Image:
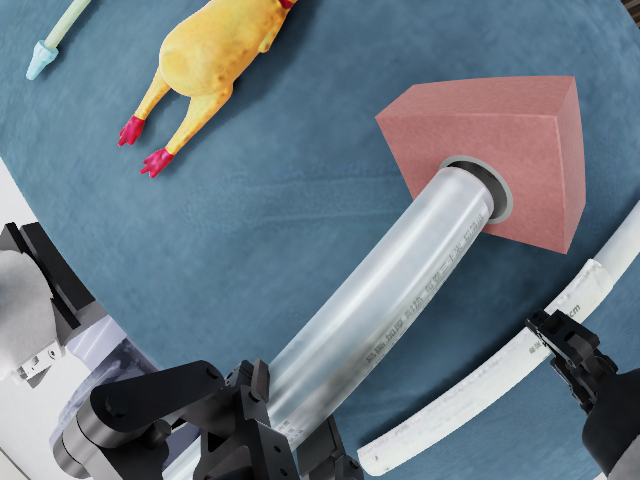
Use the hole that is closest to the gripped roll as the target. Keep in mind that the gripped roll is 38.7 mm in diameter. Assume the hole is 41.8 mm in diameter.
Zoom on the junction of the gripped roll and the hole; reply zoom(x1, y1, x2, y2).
zoom(240, 90, 550, 400)
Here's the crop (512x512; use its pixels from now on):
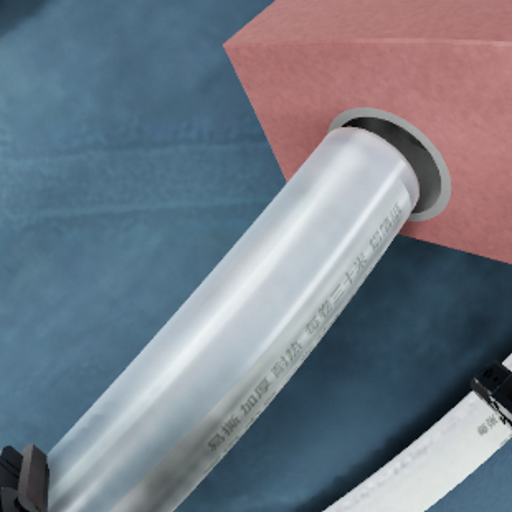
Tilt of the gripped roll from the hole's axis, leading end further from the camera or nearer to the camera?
Nearer
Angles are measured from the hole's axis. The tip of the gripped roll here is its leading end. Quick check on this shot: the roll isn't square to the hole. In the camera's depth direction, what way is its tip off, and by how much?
Toward the camera, 6.3°
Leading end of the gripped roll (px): (373, 167)
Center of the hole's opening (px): (386, 167)
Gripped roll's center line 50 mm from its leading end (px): (289, 276)
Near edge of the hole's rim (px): (411, 133)
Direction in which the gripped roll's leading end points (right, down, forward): [0.67, -0.72, 0.17]
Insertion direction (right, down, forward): [0.67, -0.69, 0.28]
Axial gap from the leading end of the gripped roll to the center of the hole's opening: 3.0 mm
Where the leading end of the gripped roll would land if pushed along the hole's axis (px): (377, 161)
